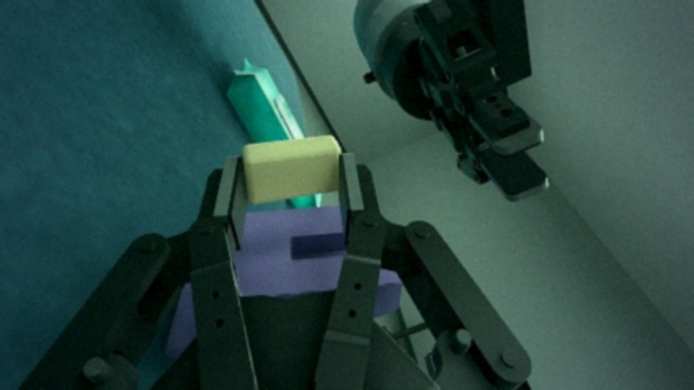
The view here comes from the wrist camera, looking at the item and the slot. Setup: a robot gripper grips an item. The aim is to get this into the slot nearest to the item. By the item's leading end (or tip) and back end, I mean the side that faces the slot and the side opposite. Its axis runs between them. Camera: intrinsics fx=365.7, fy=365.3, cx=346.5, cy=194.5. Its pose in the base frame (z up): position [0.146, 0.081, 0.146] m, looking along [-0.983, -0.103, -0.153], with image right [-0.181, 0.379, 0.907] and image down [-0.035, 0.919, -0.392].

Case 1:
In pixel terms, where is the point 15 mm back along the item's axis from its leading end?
(291, 164)
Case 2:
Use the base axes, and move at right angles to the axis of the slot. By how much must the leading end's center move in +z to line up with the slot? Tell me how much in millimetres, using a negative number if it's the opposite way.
15.4
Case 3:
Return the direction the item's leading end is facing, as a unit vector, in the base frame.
[-0.59, 0.69, -0.42]
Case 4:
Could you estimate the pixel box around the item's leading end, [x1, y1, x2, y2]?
[247, 177, 340, 206]
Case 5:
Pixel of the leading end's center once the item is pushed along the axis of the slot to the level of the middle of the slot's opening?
(299, 244)
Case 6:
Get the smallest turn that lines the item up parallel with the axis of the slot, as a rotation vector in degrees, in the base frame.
[0, 1, 2]
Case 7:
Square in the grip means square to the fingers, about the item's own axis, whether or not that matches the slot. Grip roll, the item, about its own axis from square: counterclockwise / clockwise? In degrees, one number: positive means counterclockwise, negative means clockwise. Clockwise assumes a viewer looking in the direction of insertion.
11.1
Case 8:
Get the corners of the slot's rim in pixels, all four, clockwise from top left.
(288, 237), (369, 230), (375, 252), (288, 260)
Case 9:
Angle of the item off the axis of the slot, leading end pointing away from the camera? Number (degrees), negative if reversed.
-2.2
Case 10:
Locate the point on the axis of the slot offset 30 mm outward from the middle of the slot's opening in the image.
(329, 201)
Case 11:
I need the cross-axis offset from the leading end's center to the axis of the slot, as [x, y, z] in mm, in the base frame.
[-3.1, 6.4, 15.4]
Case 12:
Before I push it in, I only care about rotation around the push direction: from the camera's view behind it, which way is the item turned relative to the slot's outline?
Counterclockwise
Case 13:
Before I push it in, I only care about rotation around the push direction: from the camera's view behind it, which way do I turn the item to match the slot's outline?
Clockwise
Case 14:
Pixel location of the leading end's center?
(293, 191)
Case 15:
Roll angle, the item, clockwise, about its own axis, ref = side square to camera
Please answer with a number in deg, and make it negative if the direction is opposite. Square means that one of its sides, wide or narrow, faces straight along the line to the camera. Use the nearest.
-7.6
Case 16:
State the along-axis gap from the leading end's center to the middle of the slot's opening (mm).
36.2
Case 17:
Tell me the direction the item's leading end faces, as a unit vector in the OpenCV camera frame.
[-0.02, 0.82, 0.57]
